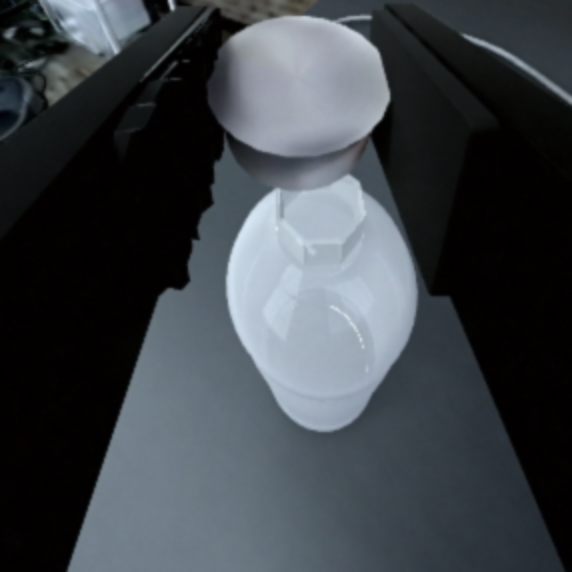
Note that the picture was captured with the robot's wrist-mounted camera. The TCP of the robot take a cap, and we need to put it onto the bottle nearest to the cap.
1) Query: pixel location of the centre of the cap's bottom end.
(297, 123)
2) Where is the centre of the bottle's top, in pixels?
(319, 199)
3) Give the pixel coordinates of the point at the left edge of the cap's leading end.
(226, 123)
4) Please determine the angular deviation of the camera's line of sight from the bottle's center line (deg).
29°
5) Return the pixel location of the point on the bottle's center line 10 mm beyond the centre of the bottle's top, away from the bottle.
(319, 180)
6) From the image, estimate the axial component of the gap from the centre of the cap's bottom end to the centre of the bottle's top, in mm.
32.7 mm
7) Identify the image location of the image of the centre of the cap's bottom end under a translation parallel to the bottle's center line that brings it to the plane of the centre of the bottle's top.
(302, 198)
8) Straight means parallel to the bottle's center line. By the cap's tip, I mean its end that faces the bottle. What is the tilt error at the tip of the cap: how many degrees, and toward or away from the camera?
7° away from the camera
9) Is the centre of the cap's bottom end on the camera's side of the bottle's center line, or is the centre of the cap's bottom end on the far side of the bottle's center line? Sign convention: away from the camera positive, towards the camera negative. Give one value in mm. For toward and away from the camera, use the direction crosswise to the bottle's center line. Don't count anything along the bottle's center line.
0.4
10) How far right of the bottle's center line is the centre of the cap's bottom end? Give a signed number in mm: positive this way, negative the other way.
-4.8
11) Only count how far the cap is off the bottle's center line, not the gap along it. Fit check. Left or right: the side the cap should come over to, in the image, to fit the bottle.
Right
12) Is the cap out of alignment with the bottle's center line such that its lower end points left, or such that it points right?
left
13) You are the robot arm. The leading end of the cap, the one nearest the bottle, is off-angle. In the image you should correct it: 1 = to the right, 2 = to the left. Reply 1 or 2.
1
